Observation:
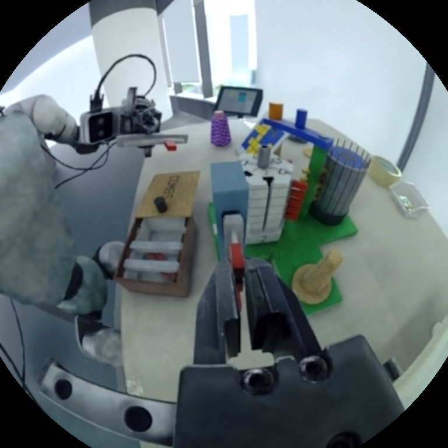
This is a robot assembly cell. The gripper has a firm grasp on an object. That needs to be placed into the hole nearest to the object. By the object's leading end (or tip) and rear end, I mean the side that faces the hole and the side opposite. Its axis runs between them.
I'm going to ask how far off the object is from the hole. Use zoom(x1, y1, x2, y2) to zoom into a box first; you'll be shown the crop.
zoom(150, 170, 310, 330)
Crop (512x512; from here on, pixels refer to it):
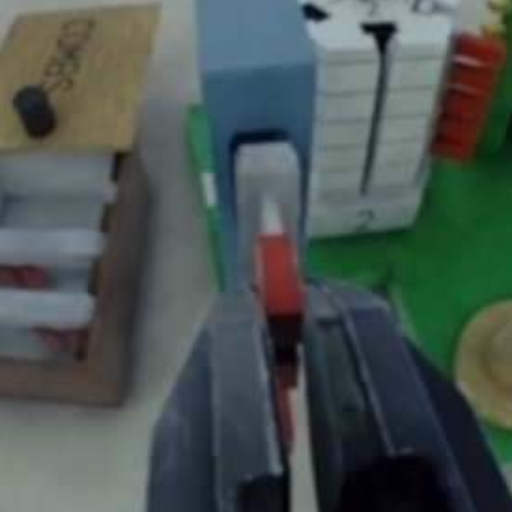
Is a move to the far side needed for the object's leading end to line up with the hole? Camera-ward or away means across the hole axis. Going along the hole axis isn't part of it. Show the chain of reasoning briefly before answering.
Leading end at (266, 284), hole at (262, 244)
Gap along the axis ≈ 12.6 mm
Pushed straight in, it lands at (260, 241)
Its miss has a component of 3.2 px to the near side
Scale that way ≈ 2.14 px/mm
Offset = 3.2 / 2.14 = 1.5 mm
Final answer: Yes
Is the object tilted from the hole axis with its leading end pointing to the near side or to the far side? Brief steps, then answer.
If it were straight, the object would be seen about 61° from end-on
It's seen about 47° from end-on
Its rear end leans 61 - 47 = 14° to the near side, so its leading end points to the far side
Final answer: Far side
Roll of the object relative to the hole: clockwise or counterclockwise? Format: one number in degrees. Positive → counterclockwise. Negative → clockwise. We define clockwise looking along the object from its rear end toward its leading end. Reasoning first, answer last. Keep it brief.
Across its leading end, its midline runs from (241, 286) to (291, 283)
Matched to the hole, that would run from (241, 287) to (291, 282)
So it's rolled about 1° clockwise
Final answer: -1
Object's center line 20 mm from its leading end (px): (274, 351)
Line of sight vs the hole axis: 57°
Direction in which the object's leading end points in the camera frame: [-0.05, -0.58, 0.81]
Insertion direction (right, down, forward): [-0.09, -0.76, 0.65]
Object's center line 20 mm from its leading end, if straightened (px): (276, 361)
